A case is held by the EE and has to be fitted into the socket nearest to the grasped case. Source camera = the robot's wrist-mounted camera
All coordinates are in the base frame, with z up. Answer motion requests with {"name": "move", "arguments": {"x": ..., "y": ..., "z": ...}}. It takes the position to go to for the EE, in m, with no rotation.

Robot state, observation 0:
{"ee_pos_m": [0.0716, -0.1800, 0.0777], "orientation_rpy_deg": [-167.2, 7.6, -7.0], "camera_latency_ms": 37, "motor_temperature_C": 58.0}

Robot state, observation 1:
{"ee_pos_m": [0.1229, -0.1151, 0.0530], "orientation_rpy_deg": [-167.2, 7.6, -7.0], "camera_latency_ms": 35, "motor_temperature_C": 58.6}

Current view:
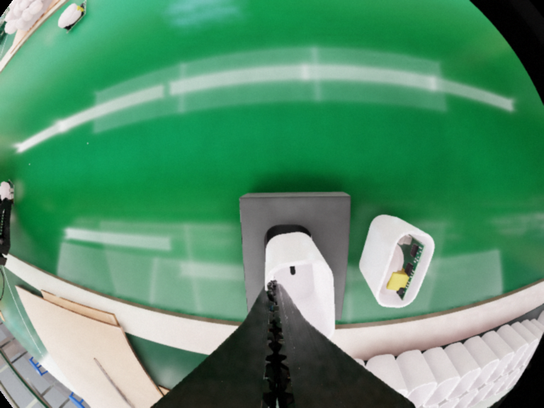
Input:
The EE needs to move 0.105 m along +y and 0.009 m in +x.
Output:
{"name": "move", "arguments": {"x": 0.1319, "y": -0.0101, "z": 0.0530}}
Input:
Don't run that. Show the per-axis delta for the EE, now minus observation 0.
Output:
[0.0513, 0.0649, -0.0247]
